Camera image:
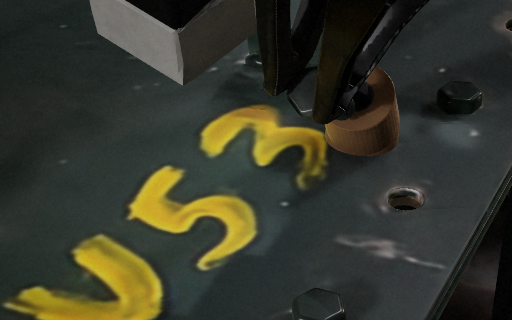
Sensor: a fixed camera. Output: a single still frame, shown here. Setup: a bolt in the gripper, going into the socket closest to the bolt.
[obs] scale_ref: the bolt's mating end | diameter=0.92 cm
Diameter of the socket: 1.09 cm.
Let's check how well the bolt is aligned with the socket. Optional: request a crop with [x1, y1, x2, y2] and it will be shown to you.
[290, 50, 390, 150]
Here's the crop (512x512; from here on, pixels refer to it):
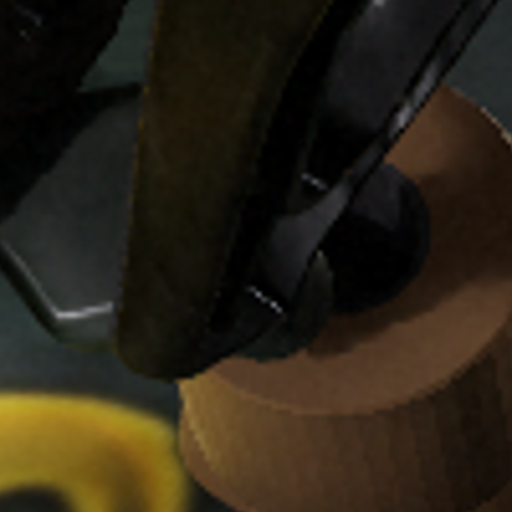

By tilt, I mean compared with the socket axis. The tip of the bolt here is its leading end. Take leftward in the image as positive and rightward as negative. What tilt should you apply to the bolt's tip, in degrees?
14°

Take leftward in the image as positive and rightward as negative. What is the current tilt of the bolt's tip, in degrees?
-14°

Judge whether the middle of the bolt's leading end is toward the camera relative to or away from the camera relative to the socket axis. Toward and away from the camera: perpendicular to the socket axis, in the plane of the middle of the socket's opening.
toward

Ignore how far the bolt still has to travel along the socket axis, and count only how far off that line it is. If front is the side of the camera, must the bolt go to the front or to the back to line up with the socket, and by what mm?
To the back, 6 mm.

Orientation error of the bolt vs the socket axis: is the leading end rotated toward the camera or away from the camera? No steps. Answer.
away

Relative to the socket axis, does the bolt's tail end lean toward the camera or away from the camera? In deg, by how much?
toward, 14 degrees
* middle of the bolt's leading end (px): (271, 296)
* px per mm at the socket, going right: 14.5
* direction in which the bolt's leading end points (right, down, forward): [0.36, 0.12, 0.92]
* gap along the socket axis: 4 mm
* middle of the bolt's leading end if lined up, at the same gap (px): (334, 206)
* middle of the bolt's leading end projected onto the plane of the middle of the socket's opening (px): (278, 322)
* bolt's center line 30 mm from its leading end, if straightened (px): (218, 87)
